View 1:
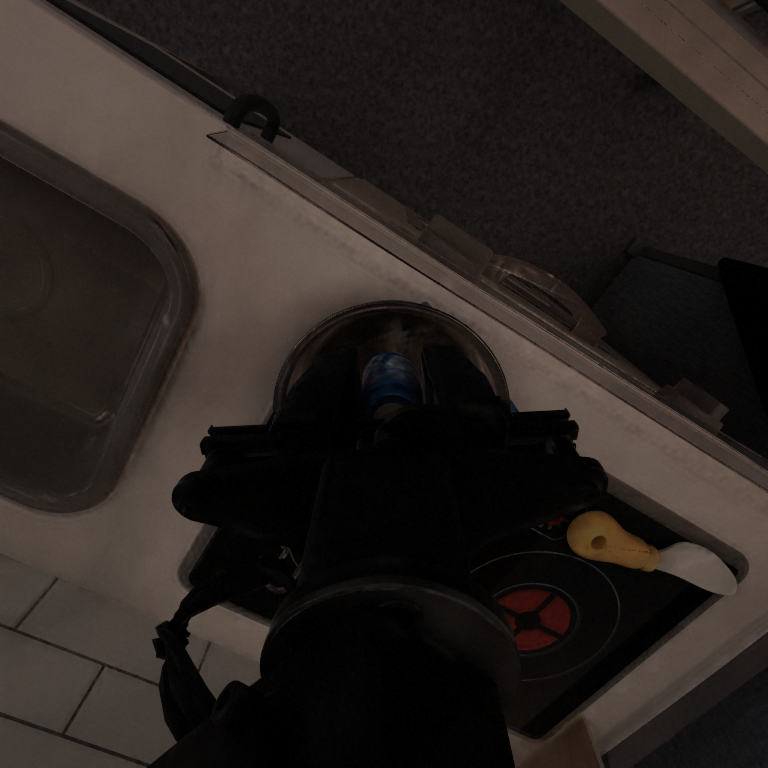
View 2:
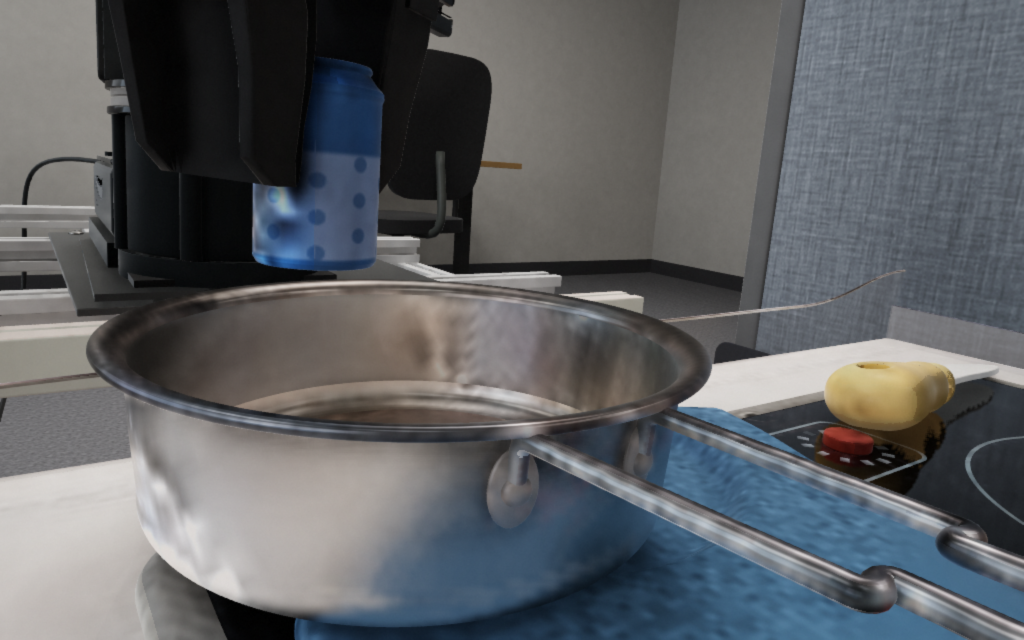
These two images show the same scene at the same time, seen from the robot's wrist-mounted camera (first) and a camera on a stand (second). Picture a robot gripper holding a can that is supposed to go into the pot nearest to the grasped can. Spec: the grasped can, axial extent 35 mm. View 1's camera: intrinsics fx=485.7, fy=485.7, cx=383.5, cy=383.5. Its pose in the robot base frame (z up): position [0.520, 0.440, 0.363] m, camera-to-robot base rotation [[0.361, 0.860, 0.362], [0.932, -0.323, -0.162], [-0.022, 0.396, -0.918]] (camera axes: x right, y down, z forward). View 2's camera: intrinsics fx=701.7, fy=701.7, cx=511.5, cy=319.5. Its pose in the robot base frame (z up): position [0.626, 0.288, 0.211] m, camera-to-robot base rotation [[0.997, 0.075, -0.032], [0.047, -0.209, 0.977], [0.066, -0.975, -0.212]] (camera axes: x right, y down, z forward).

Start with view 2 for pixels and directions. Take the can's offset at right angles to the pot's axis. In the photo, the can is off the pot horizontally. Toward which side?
The left side
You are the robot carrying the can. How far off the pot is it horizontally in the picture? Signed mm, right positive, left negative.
-18 mm
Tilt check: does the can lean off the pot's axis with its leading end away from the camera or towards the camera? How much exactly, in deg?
1° towards
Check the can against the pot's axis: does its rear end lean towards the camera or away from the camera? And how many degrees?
1° away
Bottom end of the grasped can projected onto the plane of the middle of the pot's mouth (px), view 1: (391, 369)
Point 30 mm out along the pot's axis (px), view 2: (422, 148)
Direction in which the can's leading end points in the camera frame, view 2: [-0.08, 0.98, 0.20]
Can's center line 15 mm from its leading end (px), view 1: (391, 394)
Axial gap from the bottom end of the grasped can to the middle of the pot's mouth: 9 mm
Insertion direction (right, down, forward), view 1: [0.02, -0.40, 0.92]
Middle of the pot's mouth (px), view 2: (415, 326)
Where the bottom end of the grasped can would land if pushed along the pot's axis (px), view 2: (315, 309)
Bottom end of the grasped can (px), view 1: (391, 377)
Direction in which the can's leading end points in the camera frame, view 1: [0.01, -0.40, 0.92]
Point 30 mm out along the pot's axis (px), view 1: (390, 455)
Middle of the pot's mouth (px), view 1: (390, 417)
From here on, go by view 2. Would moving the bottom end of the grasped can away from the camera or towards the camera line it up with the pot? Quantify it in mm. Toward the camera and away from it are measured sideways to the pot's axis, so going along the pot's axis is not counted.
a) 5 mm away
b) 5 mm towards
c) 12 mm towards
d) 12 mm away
c
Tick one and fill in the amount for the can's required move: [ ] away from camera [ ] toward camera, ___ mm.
Toward camera, 12 mm
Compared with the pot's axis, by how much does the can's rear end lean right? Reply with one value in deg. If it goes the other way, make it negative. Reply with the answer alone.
1
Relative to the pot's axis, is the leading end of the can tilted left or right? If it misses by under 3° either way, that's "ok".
ok
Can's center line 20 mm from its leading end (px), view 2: (318, 149)
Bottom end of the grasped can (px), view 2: (315, 262)
